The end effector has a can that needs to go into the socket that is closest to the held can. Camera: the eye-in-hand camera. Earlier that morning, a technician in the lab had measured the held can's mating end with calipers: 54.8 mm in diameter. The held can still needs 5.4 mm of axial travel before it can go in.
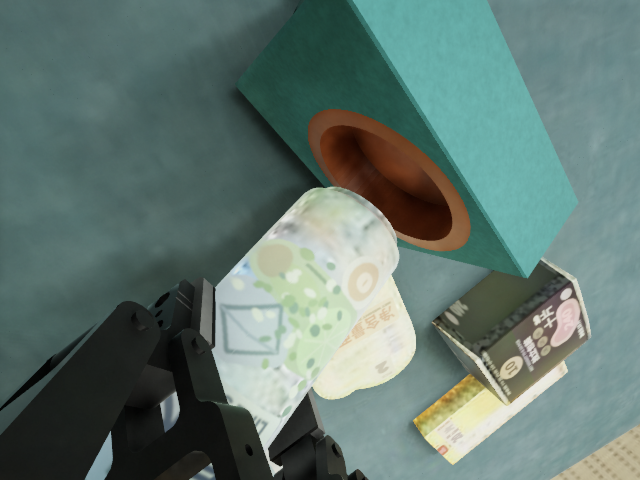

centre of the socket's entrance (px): (380, 188)
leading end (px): (357, 221)
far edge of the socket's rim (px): (363, 209)
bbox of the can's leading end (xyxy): [320, 185, 398, 253]
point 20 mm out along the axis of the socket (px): (348, 227)
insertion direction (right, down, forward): [0.63, -0.75, 0.19]
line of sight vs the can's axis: 63.2°
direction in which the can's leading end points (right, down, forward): [0.61, -0.71, 0.35]
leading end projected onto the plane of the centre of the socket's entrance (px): (364, 212)
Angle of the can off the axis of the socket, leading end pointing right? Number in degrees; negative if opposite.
-0.3
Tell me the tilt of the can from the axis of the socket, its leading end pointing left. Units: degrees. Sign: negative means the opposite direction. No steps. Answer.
0.3
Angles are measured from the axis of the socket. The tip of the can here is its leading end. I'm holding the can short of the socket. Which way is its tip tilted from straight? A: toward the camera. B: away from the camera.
B
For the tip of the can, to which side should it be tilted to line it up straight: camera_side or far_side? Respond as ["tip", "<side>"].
["tip", "camera_side"]
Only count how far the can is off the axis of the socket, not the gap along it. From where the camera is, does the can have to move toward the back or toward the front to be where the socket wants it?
front
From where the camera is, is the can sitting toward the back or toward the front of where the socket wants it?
back
